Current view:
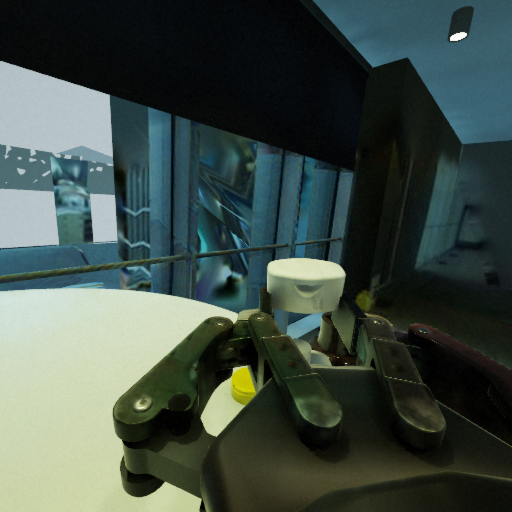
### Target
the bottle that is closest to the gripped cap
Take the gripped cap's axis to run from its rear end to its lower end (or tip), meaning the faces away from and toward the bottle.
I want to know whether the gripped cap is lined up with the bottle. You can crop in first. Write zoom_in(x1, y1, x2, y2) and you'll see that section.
zoom_in(250, 240, 380, 370)
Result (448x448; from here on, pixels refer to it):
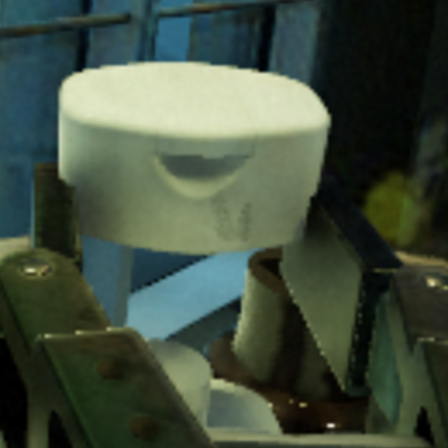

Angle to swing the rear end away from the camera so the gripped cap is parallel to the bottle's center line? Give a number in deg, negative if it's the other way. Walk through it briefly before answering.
If it were straight, the gripped cap would be seen about 69° from end-on
It's seen about 59° from end-on
Its rear end leans 69 - 59 = 10° closer to the camera, so its lower end points farther from the camera
So: 10

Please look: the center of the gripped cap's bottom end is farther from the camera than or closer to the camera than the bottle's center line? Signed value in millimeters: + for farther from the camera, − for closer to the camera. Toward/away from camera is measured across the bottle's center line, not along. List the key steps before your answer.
Lower end at (180, 206), bottle at (164, 363)
Gap along the axis ≈ 32.0 mm
Pushed straight on, it lands at (164, 361)
Its miss has a component of 1.4 px farther from the camera
Scale that way ≈ 2.71 px/mm
Offset = 1.4 / 2.71 = 0.5 mm
So: 0.5

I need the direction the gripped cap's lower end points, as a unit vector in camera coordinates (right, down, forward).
[-0.02, 0.92, 0.38]

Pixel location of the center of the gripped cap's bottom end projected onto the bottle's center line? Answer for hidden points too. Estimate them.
(180, 207)
